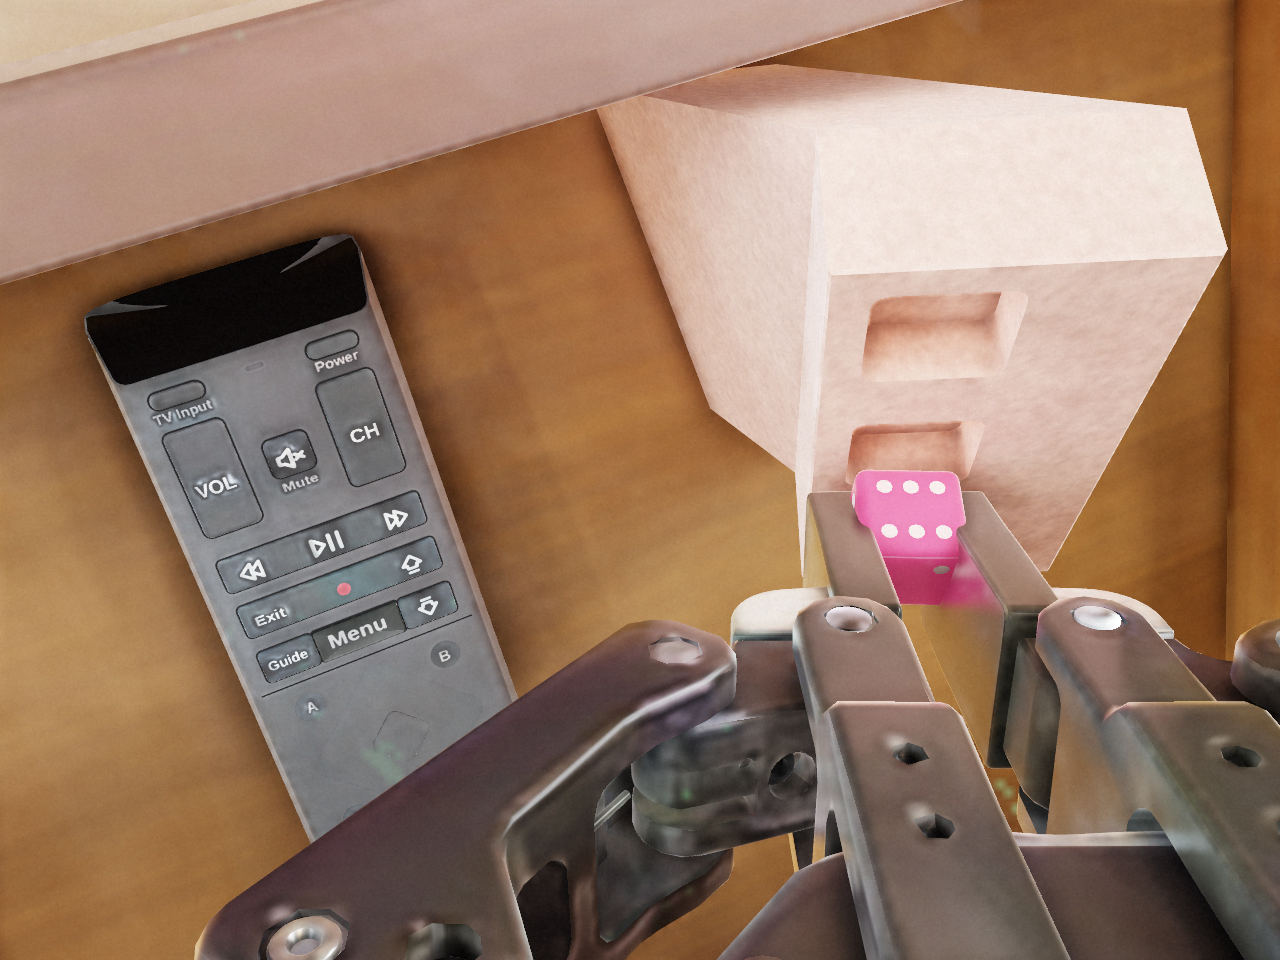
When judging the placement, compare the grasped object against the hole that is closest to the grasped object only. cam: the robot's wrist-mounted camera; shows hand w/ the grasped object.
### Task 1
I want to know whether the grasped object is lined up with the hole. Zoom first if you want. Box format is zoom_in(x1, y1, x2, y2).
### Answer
zoom_in(720, 400, 1040, 720)
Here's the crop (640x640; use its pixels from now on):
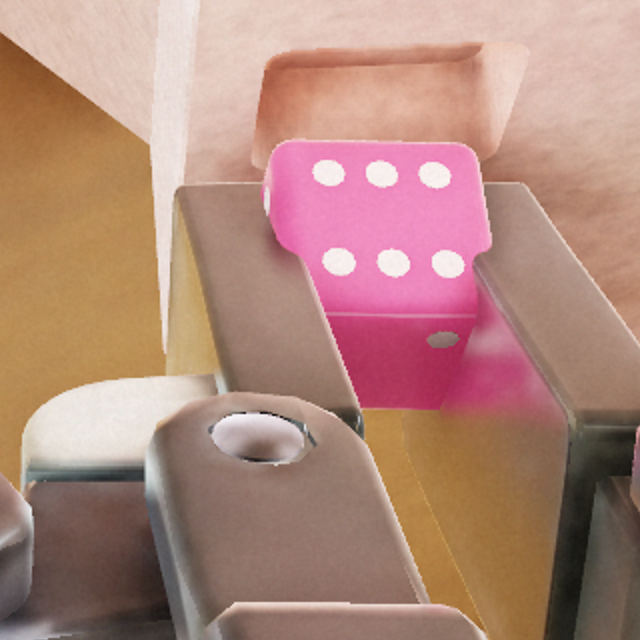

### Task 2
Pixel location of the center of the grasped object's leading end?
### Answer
(356,190)

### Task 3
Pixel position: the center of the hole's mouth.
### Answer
(384,109)

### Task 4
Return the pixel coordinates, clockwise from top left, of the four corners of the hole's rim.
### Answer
(266,50), (535,40), (493,163), (248,172)

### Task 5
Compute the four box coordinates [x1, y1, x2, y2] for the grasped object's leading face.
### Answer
[241, 128, 480, 247]

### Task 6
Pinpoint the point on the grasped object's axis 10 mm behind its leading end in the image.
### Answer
(372,312)

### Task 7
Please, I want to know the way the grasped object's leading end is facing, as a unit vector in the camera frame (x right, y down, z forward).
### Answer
[0.02, -0.81, 0.58]

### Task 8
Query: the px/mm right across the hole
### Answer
14.9

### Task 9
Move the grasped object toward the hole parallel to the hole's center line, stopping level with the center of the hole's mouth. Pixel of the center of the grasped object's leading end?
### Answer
(350,137)

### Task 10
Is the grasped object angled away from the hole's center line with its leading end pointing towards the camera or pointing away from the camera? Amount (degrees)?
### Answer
8° away

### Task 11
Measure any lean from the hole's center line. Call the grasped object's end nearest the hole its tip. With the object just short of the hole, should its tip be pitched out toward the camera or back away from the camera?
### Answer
Out toward the camera

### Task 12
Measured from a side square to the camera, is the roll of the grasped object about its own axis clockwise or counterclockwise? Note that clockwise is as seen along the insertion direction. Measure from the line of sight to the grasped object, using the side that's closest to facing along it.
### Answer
Clockwise

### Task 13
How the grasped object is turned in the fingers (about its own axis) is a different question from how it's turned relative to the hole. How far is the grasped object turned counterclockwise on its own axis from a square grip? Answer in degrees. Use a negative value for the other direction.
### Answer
-2

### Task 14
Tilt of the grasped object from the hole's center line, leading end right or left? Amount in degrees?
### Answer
1° left

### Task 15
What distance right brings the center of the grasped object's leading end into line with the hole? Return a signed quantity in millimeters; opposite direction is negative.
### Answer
3

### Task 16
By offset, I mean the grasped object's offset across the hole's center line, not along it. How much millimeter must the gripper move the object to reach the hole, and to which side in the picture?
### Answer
3 mm to the right

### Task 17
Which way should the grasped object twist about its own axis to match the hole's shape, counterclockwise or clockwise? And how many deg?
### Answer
5° counterclockwise

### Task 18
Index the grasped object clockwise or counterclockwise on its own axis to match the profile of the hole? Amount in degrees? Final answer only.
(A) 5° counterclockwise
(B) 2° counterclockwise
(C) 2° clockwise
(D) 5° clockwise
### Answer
A

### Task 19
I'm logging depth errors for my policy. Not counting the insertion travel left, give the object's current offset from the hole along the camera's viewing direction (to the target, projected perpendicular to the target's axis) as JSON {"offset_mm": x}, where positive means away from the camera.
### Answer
{"offset_mm": 4}

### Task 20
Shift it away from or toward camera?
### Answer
Toward
